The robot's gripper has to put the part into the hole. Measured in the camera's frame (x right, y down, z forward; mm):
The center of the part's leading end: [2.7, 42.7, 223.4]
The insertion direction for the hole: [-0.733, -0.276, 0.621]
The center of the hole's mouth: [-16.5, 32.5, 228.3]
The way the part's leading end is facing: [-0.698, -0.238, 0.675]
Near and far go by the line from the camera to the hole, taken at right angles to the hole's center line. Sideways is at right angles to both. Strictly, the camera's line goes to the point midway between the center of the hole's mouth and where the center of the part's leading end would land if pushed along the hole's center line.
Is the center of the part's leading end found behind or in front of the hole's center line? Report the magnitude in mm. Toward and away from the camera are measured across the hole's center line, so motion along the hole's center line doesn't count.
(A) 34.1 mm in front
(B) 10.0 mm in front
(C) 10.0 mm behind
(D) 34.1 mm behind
C
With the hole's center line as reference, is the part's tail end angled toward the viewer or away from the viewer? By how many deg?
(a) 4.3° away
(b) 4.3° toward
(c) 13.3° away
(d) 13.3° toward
b
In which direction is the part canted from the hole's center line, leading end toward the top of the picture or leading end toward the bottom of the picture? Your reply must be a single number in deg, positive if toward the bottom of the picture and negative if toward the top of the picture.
+0.5
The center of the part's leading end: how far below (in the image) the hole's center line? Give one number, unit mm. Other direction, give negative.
+0.8
